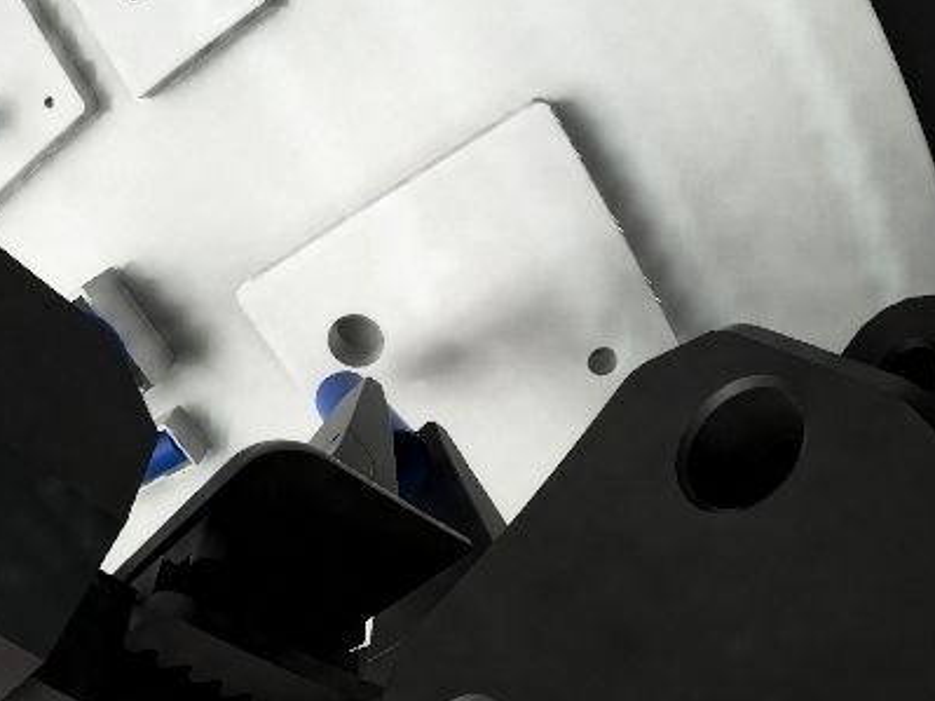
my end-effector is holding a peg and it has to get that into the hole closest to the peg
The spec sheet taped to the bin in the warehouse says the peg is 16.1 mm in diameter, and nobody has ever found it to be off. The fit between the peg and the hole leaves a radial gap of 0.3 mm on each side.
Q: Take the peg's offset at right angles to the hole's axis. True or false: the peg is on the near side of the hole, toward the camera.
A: False

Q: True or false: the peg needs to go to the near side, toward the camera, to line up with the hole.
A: True

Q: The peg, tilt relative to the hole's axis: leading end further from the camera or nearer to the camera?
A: Further

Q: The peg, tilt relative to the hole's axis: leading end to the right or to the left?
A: Left

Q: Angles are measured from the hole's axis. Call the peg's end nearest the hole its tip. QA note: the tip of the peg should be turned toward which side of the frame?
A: Right

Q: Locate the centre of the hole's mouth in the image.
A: (356, 341)

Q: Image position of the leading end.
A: (343, 398)

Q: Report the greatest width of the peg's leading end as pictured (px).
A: 59 px

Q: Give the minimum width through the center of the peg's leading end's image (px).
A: 55 px

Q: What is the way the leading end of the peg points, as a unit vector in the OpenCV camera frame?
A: [-0.29, -0.09, 0.95]

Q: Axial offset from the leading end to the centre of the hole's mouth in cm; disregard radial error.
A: 1.83 cm

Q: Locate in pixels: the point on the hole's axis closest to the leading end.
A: (346, 368)

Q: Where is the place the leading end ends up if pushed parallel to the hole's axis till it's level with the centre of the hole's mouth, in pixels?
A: (353, 370)
